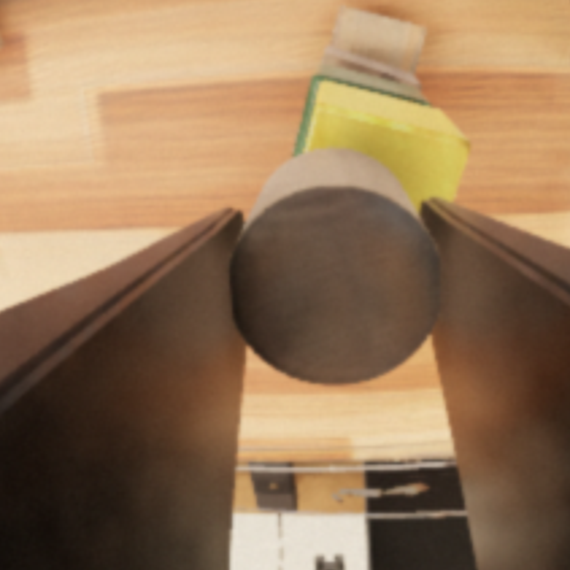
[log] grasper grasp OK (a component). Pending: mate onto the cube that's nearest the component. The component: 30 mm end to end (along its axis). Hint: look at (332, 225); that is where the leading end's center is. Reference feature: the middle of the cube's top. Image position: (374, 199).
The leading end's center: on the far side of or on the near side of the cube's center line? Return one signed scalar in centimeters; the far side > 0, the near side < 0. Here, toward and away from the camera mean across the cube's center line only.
0.36

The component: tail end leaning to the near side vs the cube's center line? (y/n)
Yes

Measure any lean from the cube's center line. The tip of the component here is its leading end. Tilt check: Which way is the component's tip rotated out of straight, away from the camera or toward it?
The tip is rotated 6° away from the camera.

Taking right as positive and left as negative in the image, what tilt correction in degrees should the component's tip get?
2°

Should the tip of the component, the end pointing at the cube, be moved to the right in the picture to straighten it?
Yes

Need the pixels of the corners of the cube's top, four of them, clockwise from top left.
(314, 101), (474, 141), (426, 285), (279, 253)

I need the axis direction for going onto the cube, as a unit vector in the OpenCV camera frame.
[-0.02, -0.36, 0.93]

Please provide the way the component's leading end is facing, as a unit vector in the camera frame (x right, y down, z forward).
[-0.04, -0.26, 0.96]

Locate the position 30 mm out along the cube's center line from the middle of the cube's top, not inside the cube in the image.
(388, 278)

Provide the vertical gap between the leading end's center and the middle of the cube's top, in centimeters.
0.23 cm

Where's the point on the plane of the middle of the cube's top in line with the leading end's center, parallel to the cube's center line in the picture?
(332, 220)

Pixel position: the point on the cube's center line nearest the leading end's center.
(375, 203)
